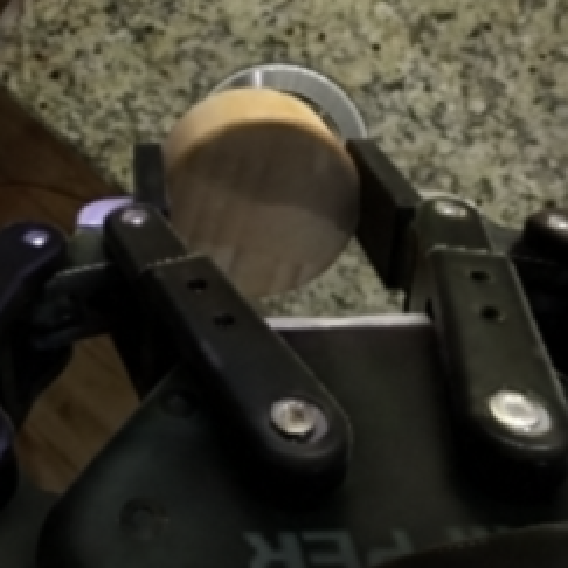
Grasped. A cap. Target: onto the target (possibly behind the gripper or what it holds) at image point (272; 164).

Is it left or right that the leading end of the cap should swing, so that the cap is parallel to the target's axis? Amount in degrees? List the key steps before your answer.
Leading end at (245, 173)
20 mm back along its center line: (259, 207)
If it were straight, that would be at (240, 180)
The difference has a component of 18.4 px right
At about 4.14 px/mm, that's 18.4 / 4.14 = 4.4 mm
Its rear end leans asin(4.4 / 20) = 13° that way, so its leading end points left
Final answer: Right, 13 degrees
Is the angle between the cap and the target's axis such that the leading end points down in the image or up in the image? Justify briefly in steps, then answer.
Leading end at (245, 173)
20 mm back along its center line: (259, 207)
If it were straight, that would be at (240, 180)
The difference has a component of 26.8 px down in the image
At about 4.1 px/mm, that's 26.8 / 4.1 = 6.5 mm
Its rear end leans asin(6.5 / 20) = 19° that way, so its leading end points up in the image
Final answer: Up
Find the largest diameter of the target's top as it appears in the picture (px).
148 px
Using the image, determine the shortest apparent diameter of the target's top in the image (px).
144 px
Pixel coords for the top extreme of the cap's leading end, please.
(251, 86)
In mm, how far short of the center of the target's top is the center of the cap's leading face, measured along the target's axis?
Unclear from nearly end-on: roughly 0 to 18 mm. A side view would settle it.
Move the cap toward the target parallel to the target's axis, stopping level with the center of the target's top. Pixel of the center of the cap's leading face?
(249, 168)
